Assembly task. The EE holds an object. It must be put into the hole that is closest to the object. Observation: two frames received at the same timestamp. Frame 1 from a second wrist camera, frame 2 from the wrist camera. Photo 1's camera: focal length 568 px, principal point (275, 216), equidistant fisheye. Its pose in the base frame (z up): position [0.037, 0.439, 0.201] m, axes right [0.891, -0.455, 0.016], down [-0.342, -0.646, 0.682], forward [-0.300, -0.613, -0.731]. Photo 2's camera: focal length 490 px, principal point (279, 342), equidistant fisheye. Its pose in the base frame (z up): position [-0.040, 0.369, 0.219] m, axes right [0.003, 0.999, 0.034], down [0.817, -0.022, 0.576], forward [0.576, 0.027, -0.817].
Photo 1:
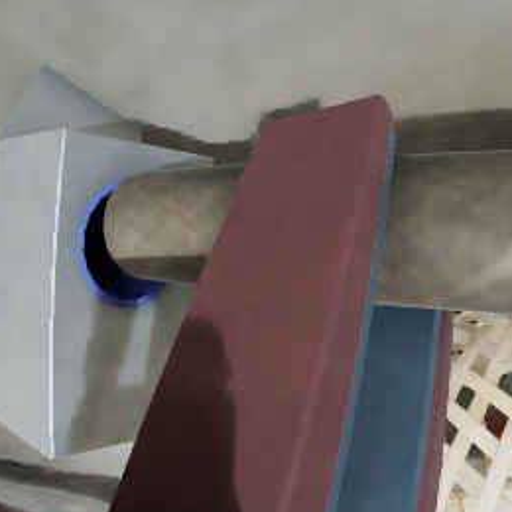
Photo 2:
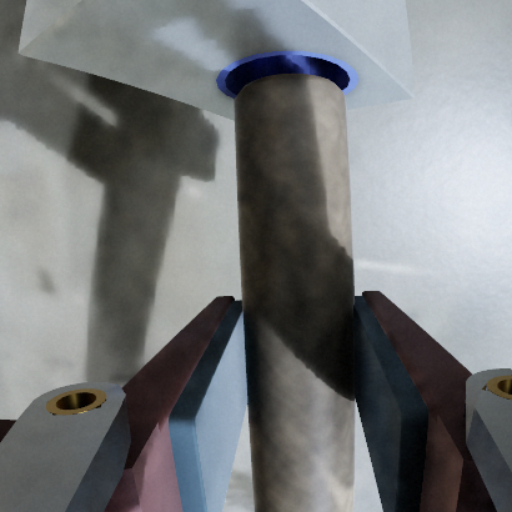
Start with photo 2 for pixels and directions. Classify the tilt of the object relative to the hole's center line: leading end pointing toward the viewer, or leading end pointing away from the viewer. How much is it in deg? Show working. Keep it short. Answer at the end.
If it were straight, the object would be seen about 67° from end-on
It's seen about 68° from end-on
Its rear end leans 68 - 67 = 1° away from the viewer, so its leading end points toward the viewer
Final answer: 1° toward

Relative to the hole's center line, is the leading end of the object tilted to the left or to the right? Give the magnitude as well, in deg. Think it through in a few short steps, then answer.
Leading end at (289, 92)
50 mm back along its center line: (298, 322)
If it were straight, that would be at (294, 322)
The difference has a component of 4.6 px to the right
At about 4.8 px/mm, that's 4.6 / 4.8 = 1.0 mm
Its rear end leans asin(1.0 / 50) = 1° that way, so its leading end points to the left
Final answer: 1° left

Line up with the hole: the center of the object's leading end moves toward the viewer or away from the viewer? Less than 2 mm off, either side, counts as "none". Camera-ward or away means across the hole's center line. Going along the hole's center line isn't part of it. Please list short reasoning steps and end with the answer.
Photo 2: leading end at (289, 92), hole at (287, 82)
Photo 1: leading end at (141, 224), hole at (131, 243)
Let g be the gap along the axis, d the offset away from photo 2's camera, and s the offset to the right in photo 2
s ≈ 0.4 mm
In photo 2 it looks 2.3 mm out along the axis: 0.91 g + 0.41 d = 2.3
In photo 1 it looks -4.4 mm across the axis (down is positive): -0.86 d - 0.51 s = -4.4
Solving: g = 0.3 mm, d = 4.9 mm
Final answer: Toward
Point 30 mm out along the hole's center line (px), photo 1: (230, 253)
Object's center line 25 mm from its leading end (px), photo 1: (221, 226)
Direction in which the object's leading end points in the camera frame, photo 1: [-0.78, -0.01, 0.62]
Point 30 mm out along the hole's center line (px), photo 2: (290, 221)
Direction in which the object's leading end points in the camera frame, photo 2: [-0.04, -0.99, -0.13]
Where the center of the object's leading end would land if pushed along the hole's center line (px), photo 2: (289, 90)
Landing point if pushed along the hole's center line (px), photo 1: (140, 224)

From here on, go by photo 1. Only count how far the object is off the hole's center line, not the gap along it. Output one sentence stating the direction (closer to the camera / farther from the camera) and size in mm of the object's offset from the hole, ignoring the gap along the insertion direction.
The object is 2.2 mm farther from the camera.
